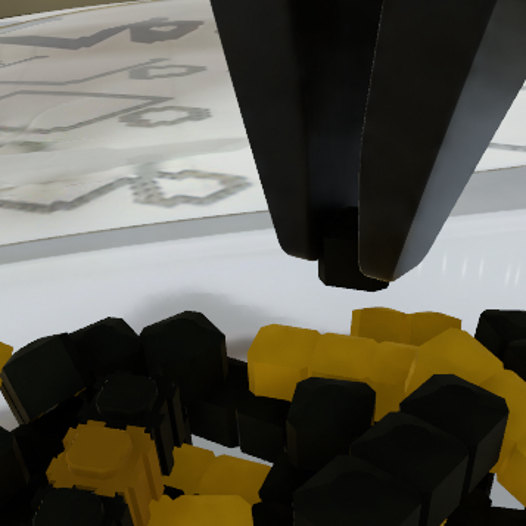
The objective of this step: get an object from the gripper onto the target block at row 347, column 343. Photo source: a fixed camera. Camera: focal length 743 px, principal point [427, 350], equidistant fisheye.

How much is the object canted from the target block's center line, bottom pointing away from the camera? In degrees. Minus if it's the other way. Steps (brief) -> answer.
If it were straight, the object would be seen about 58° from end-on
It's seen about 59° from end-on
Its top leans 59 - 58 = 1° farther from the camera, so its bottom points closer to the camera
Final answer: -1
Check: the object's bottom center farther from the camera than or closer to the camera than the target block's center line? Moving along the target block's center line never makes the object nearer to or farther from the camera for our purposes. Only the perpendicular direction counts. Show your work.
Bottom at [359, 270], target block at [343, 347]
Gap along the axis ≈ 3.5 mm
Pushed straight on, it lands at [358, 294]
Its miss has a component of 53.1 px farther from the camera
Scale that way ≈ 4.95 px/mm
Offset = 53.1 / 4.95 = 10.7 mm
Final answer: Farther
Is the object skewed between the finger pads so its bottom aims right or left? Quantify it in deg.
Can't tell exactly from this view: somewhere between 43° left and 29° right. I'd look again from closer, or from another side.
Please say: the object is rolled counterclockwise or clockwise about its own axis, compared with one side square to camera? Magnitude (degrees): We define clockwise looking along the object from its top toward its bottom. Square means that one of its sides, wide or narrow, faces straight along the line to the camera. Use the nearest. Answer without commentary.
Clockwise, 16°
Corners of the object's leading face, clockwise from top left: [335, 249], [401, 258], [384, 294], [314, 284]
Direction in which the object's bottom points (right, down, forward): [-0.04, 0.79, 0.61]
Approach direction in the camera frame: [-0.09, 0.79, 0.61]
